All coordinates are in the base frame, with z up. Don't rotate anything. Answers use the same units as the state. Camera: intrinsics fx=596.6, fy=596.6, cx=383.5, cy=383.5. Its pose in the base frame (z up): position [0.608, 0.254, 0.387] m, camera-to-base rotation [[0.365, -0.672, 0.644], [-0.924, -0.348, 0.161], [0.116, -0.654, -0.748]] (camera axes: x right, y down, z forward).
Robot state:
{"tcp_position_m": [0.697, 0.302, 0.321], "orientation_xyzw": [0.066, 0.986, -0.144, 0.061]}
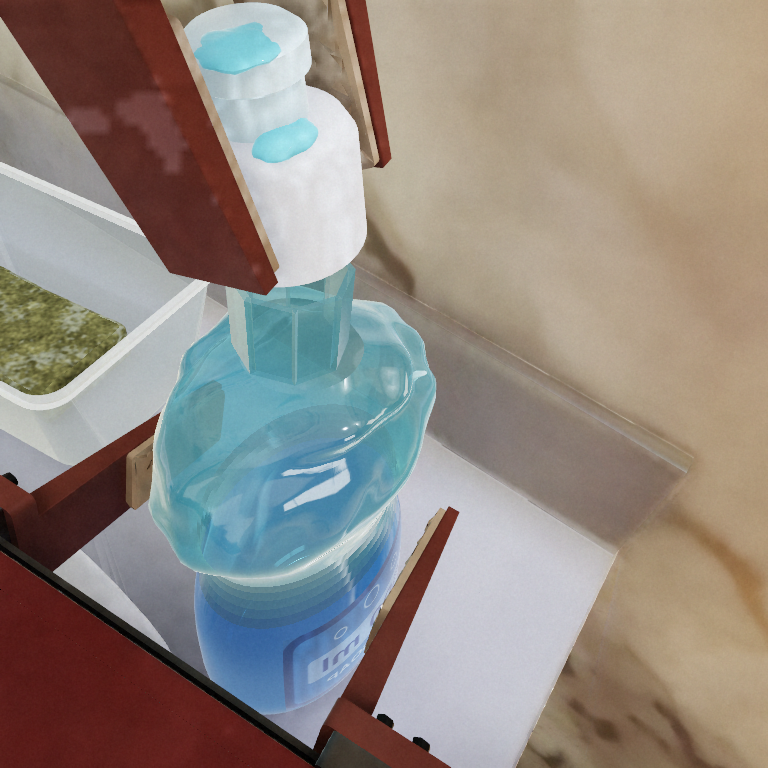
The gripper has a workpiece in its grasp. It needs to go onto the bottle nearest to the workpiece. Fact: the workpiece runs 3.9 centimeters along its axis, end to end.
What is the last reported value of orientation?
[0.066, 0.986, -0.144, 0.061]
